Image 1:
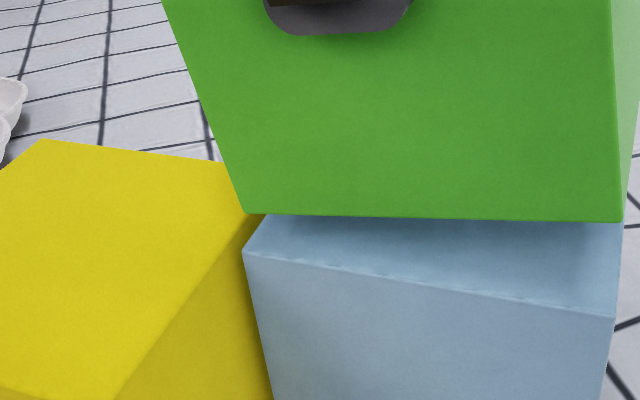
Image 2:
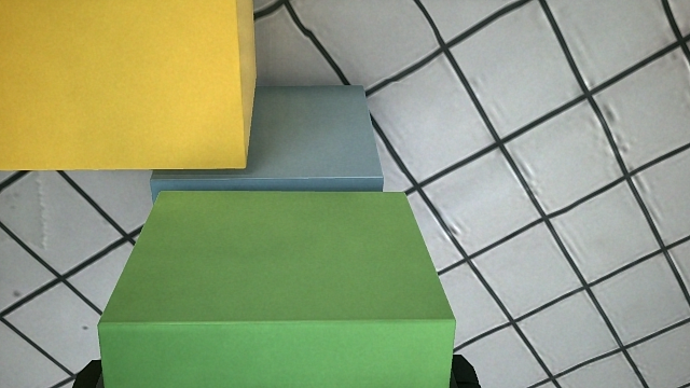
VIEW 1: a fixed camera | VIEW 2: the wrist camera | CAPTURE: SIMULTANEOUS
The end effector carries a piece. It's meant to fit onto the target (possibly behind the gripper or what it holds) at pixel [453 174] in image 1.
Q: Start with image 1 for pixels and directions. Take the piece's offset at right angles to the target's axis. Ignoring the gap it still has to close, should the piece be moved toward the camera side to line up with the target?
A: Yes

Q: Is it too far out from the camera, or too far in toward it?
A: Too far out from the camera, 3.7 mm.

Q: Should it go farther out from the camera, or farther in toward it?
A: Farther in toward the camera, 3.7 mm.

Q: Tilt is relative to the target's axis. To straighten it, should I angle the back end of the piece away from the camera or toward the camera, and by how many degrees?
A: Toward the camera, 2 degrees

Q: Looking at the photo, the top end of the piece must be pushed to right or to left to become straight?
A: right

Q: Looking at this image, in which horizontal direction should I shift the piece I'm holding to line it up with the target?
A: To the left.

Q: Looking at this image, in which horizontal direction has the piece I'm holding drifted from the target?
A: To the right.

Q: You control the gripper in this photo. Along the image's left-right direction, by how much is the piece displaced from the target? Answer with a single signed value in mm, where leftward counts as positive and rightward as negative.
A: -0.9 mm
